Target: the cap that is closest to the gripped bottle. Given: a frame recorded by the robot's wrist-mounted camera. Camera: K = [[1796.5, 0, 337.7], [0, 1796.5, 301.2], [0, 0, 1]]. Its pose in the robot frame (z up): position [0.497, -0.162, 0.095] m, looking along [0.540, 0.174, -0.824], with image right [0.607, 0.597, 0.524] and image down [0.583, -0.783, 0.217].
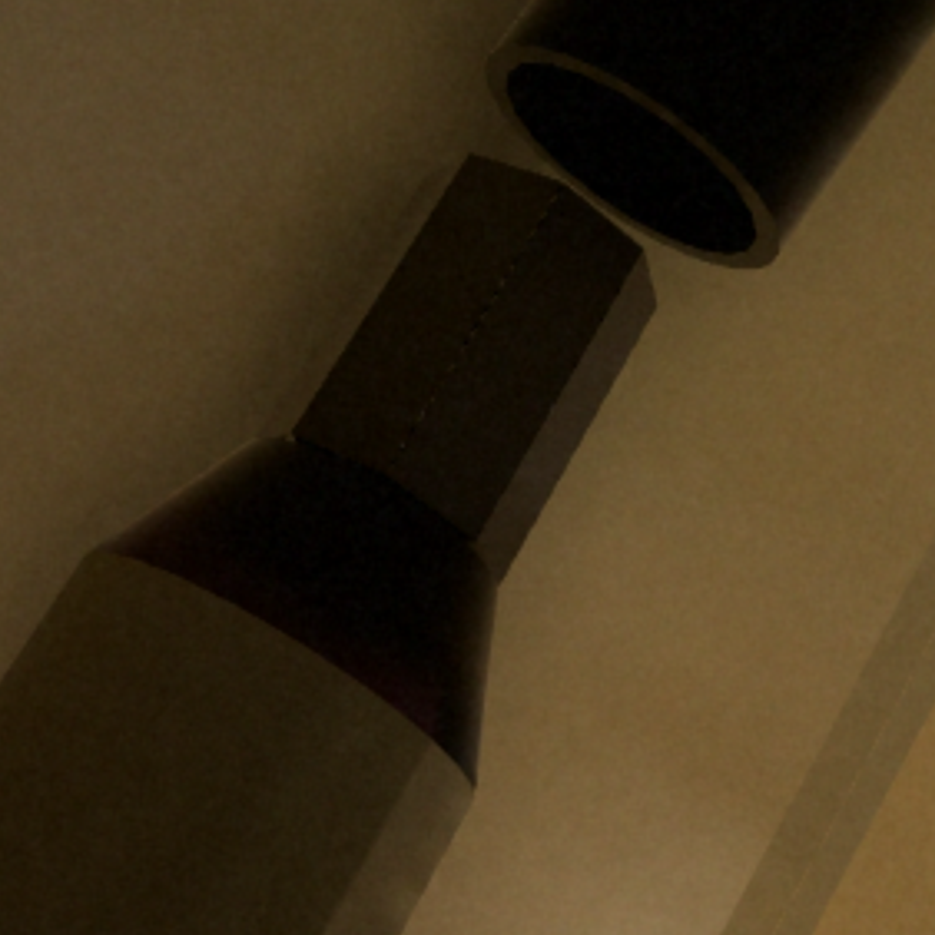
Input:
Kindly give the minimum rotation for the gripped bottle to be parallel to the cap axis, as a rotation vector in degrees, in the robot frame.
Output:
[11, 0, 3]
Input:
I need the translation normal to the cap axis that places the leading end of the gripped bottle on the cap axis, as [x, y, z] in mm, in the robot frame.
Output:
[-1.7, 0.0, 4.6]
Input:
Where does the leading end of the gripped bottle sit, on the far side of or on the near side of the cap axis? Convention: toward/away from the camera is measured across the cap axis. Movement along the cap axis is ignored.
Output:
Far side
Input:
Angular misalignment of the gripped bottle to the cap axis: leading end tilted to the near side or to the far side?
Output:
Far side
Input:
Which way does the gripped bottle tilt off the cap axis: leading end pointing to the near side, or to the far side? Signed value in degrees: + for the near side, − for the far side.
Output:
-11
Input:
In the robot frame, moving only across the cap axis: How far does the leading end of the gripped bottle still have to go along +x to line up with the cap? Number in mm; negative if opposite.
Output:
-1.7
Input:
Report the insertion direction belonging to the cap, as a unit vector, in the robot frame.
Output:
[0.00, 1.00, -0.01]
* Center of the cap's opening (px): (628, 160)
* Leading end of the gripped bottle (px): (539, 241)
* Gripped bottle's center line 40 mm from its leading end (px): (196, 808)
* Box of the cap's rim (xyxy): [506, 62, 756, 253]
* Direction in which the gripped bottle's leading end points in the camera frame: [0.51, -0.78, 0.36]
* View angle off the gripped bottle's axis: 64°
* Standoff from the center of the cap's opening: 6.0 mm
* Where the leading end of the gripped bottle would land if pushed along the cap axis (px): (594, 167)
